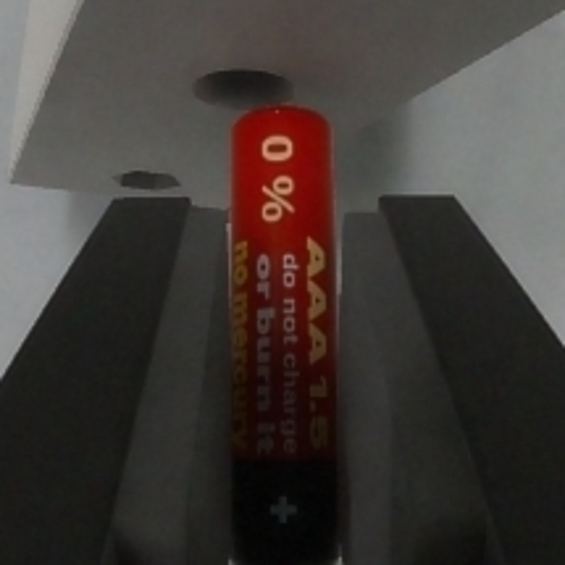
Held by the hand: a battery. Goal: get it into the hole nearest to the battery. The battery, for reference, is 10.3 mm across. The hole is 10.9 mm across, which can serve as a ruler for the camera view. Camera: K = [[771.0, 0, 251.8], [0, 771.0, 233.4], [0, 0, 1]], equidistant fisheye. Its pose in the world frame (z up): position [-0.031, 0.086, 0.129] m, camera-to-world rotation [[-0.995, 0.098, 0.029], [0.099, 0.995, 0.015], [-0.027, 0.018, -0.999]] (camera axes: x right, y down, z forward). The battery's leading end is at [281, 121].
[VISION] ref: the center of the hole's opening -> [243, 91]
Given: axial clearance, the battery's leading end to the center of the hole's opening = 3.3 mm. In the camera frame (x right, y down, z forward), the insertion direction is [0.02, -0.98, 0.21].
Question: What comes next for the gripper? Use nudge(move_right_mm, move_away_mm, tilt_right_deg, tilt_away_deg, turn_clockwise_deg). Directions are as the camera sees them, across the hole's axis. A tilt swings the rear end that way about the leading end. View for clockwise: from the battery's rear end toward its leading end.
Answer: nudge(-4.0, 0.1, -1, 4, 0)
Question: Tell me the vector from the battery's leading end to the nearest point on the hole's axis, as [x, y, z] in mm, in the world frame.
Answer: [3.9, -0.5, 0.0]
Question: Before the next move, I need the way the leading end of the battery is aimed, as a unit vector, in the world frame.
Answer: [-0.09, -0.95, -0.30]
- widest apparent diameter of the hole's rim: 105 px
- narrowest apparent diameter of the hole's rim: 40 px
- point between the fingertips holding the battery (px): [284, 349]
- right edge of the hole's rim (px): [296, 92]
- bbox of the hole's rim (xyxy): [191, 69, 296, 110]
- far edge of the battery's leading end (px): [280, 141]
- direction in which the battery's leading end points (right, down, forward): [0.00, -0.96, 0.28]
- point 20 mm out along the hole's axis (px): [238, 283]
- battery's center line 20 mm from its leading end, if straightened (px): [278, 318]
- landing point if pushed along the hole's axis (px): [281, 91]
